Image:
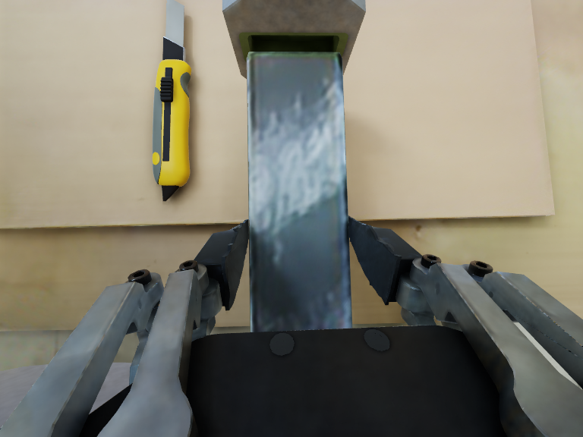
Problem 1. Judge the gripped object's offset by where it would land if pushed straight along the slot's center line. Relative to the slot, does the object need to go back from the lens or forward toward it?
Back from the lens, 6.7 mm.

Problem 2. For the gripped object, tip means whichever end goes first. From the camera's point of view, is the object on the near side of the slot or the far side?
The near side.
